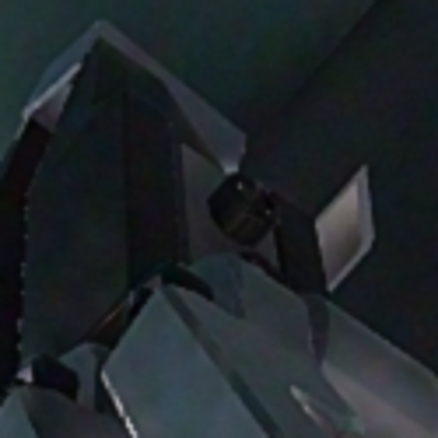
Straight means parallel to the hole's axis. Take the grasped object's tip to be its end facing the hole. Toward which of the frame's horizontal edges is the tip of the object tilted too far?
Toward the bottom edge

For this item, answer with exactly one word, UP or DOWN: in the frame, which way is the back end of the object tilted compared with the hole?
UP

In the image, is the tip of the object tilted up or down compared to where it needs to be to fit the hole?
down

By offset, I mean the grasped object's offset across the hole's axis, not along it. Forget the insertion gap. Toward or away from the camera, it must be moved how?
Away from the camera

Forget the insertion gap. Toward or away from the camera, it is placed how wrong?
Too much toward the camera

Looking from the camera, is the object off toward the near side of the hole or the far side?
Near side
